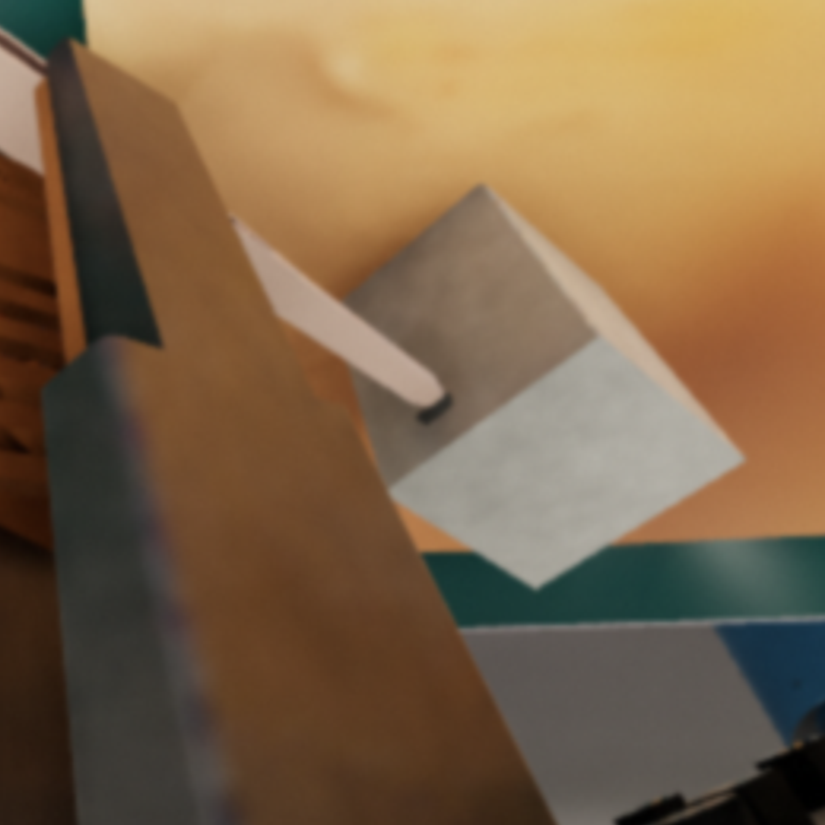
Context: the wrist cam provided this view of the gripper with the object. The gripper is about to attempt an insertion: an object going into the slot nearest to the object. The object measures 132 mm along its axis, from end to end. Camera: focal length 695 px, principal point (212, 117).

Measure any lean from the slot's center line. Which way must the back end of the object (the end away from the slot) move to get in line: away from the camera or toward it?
Away from the camera
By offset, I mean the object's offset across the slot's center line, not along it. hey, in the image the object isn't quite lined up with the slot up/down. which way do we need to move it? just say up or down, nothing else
down
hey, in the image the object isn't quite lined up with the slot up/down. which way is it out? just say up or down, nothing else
up
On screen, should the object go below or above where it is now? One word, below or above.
below
